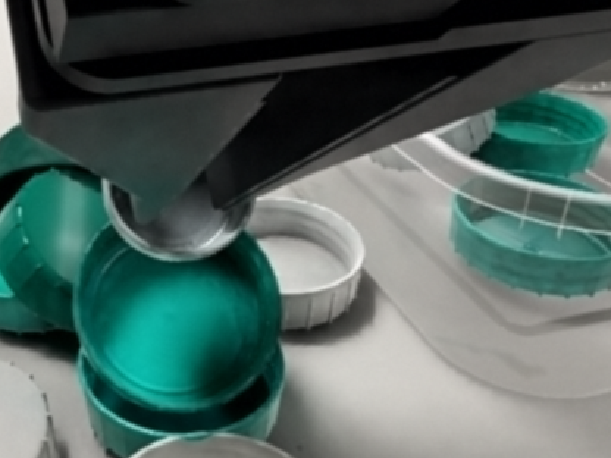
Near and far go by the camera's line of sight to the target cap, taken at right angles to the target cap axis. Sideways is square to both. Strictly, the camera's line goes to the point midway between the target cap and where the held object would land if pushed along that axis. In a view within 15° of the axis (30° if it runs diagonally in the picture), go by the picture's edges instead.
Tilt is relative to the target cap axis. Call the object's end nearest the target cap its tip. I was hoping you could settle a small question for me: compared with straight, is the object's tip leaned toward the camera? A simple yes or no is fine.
No
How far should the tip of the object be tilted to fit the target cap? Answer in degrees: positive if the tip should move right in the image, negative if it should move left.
+5°
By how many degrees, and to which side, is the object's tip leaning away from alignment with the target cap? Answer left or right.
5 degrees, left
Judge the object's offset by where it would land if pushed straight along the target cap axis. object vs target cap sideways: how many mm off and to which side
10 mm, left
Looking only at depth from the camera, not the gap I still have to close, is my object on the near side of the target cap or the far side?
It's on the far side.
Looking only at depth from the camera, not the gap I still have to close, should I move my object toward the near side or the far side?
Toward the near side.
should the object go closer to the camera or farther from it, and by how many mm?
closer to the camera, 15 mm
